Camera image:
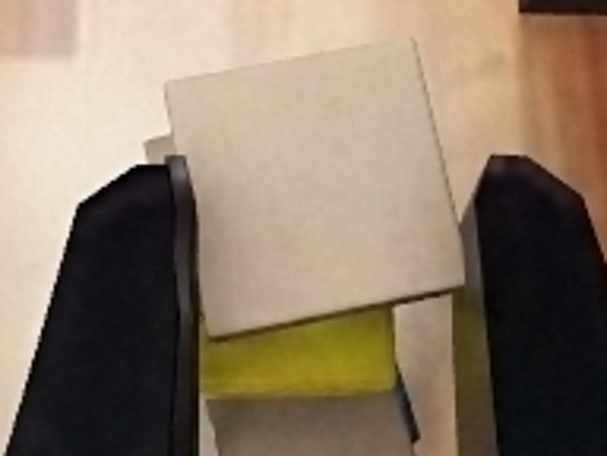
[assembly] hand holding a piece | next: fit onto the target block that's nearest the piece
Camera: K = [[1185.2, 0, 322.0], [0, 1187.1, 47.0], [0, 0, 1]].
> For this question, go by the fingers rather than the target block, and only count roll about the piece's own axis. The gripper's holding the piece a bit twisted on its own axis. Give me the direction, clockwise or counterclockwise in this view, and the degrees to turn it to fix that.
Clockwise, 11°

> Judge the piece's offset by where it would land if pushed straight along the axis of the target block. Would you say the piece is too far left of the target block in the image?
No

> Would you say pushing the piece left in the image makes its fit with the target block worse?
No

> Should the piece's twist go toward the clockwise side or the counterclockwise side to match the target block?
clockwise

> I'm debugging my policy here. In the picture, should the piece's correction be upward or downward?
Downward
